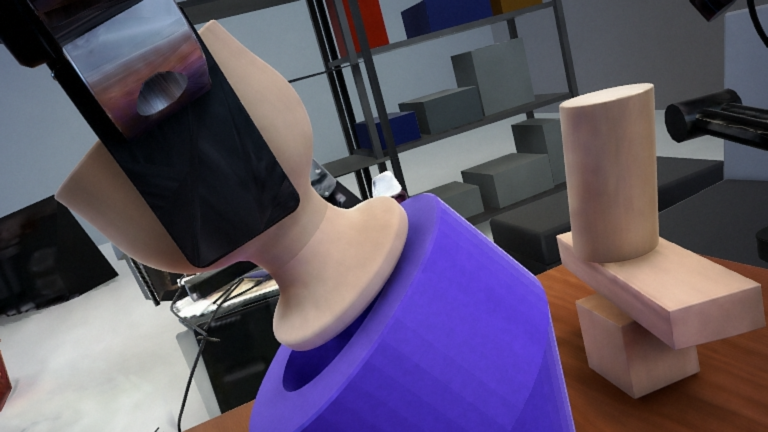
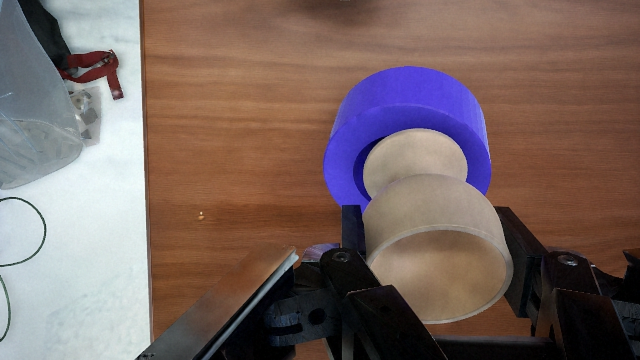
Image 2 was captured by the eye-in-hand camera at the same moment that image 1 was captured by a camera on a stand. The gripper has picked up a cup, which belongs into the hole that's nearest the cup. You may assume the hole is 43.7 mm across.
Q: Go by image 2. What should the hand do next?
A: Swing the cup's rear end 9 degrees left, pivoting on its leading end. Move the cup 3.9 mm left and 7.1 mm farther from the camera. Then push it straight in.
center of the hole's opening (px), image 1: [339, 309]
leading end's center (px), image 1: [346, 276]
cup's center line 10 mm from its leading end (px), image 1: [314, 250]
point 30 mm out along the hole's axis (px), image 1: [234, 234]
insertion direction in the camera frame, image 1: [0.77, 0.60, 0.22]
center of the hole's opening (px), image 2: [403, 176]
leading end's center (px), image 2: [413, 170]
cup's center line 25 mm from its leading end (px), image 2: [421, 210]
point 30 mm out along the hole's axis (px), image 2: [399, 225]
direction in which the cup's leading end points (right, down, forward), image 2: [0.04, -0.61, 0.79]
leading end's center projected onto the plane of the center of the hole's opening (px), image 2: [414, 163]
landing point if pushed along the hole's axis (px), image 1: [360, 286]
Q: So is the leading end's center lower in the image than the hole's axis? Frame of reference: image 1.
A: no
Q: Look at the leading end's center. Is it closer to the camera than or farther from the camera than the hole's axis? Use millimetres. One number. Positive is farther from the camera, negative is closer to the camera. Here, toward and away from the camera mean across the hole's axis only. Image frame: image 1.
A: -3.6
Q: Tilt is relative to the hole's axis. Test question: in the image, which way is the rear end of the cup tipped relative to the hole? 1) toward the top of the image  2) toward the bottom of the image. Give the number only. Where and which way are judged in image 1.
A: 1
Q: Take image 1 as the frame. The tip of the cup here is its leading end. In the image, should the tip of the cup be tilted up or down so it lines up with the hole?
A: up
